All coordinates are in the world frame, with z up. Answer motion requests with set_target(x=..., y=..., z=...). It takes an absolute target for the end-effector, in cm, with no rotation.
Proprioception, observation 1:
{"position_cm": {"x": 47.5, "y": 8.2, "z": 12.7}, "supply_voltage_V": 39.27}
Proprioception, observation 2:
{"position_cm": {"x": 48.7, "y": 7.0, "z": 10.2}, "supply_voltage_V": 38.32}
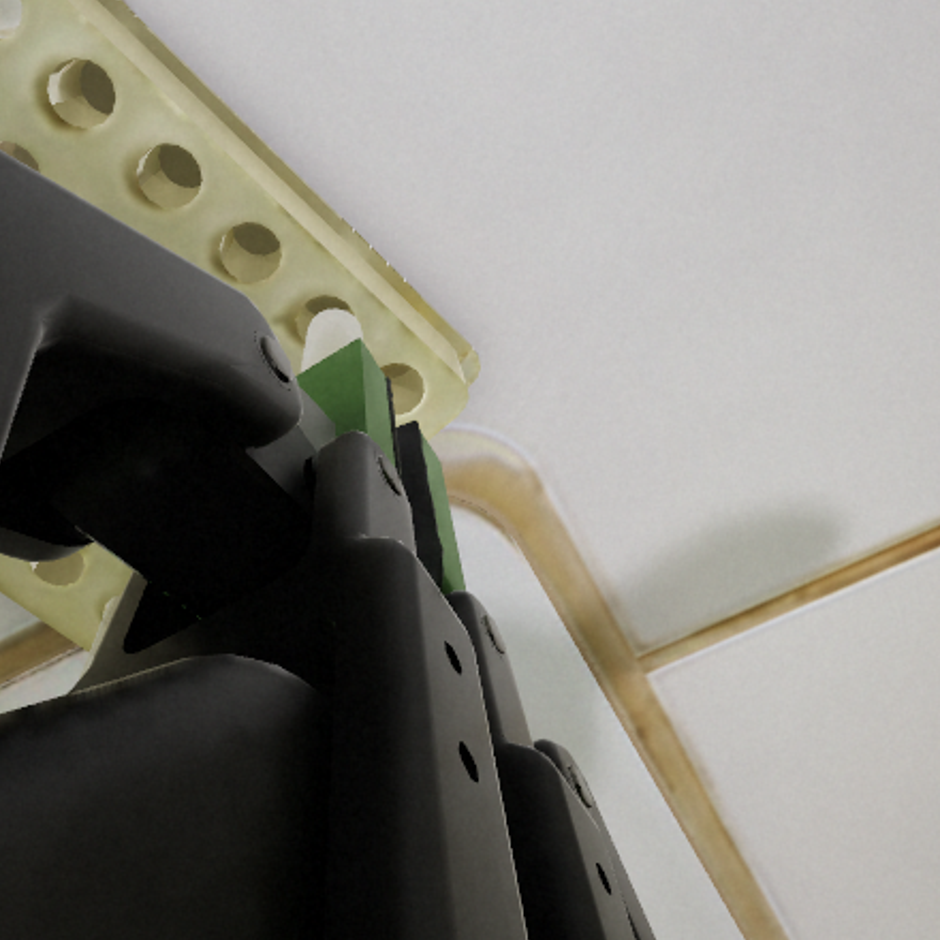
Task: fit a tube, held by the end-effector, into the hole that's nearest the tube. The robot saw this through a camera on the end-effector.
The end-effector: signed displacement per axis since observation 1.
{"x": 1.2, "y": -1.2, "z": -2.5}
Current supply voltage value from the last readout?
38.32 V
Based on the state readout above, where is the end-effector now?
{"x": 48.7, "y": 7.0, "z": 10.2}
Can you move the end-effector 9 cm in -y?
set_target(x=48.7, y=-2.0, z=10.2)
